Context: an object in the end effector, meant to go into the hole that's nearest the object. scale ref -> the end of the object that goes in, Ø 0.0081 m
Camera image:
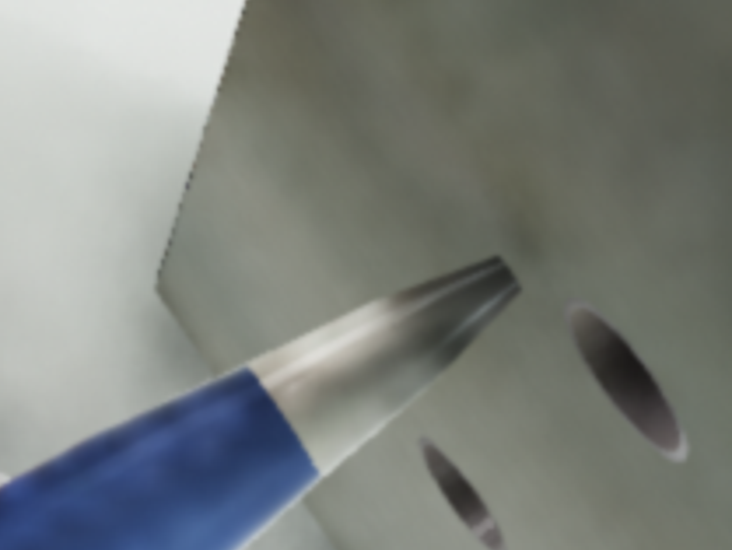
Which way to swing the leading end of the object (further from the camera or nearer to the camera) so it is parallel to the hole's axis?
Further

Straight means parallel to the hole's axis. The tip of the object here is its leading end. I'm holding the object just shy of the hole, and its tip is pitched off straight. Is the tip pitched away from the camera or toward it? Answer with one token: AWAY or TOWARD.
TOWARD

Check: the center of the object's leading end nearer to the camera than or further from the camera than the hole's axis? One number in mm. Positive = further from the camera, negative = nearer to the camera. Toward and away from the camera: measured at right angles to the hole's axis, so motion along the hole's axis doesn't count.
1.6
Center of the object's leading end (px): (509, 273)
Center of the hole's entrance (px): (624, 379)
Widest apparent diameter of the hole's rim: 175 px
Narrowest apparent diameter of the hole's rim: 46 px
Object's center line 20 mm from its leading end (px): (208, 470)
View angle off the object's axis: 82°
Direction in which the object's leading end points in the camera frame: [0.84, -0.55, -0.01]
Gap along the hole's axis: 1.4 mm
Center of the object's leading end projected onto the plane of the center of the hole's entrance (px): (529, 259)
